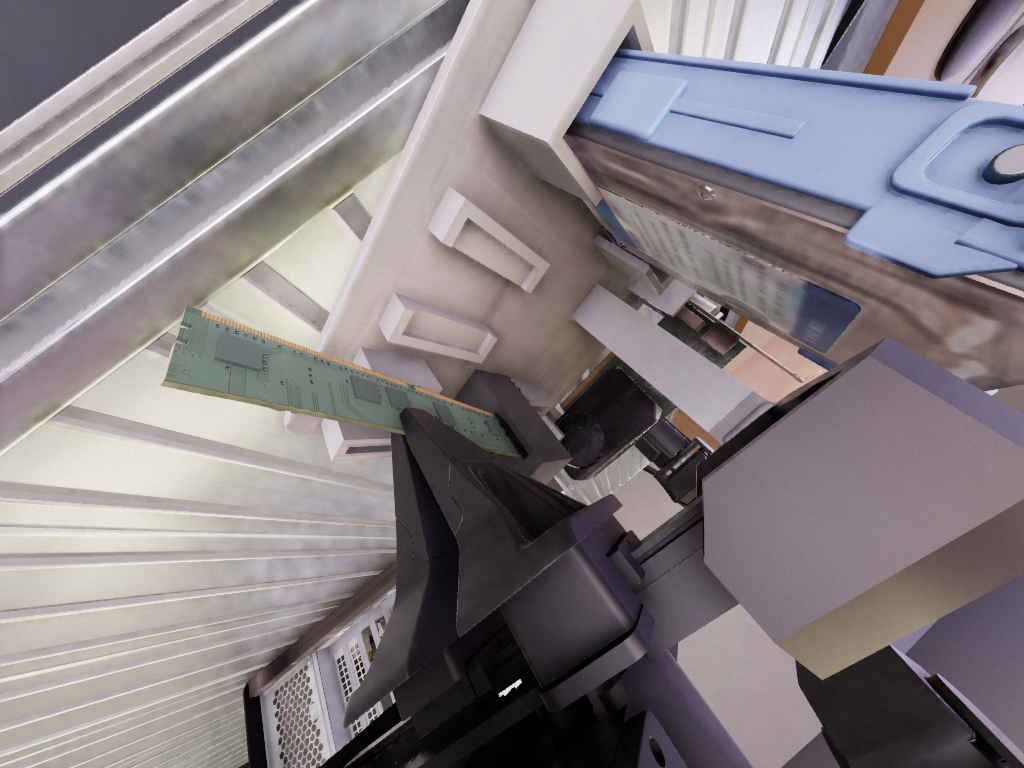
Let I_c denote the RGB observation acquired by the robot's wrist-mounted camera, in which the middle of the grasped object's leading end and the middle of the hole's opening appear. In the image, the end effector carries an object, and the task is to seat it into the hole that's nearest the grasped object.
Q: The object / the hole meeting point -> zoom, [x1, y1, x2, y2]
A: [300, 340, 570, 610]
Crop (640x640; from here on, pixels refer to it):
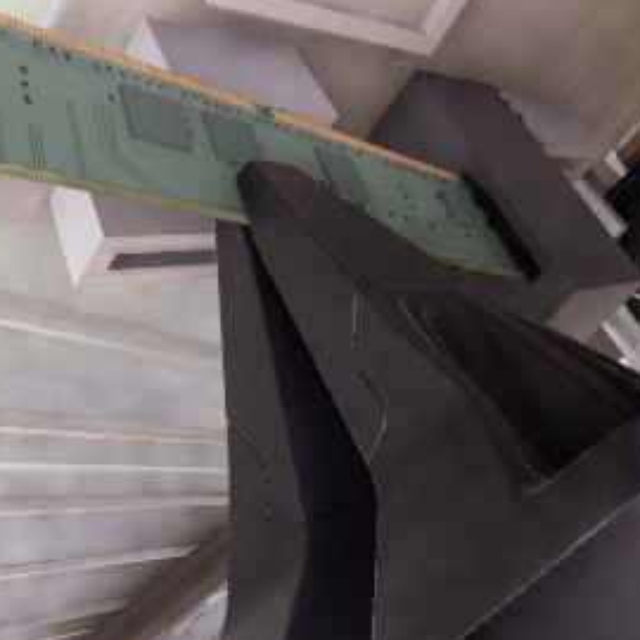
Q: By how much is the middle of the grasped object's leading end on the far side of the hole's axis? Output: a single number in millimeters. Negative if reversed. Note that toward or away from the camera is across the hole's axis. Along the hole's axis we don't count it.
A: +0.2
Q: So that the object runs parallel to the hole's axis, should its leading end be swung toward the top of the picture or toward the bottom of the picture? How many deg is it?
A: Up, 10°
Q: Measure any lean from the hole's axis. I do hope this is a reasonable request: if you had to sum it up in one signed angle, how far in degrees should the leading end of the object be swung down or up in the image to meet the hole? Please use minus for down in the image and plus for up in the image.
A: +10°
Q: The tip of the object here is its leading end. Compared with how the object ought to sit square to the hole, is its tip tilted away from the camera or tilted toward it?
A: Away from the camera
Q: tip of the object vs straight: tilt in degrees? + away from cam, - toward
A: +3°
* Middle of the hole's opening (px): (496, 224)
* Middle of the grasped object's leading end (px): (490, 225)
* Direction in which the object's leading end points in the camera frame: [0.57, 0.29, 0.77]
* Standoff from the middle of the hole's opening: 2.2 mm
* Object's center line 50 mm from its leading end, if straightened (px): (320, 229)
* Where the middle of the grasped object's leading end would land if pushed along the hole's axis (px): (496, 224)
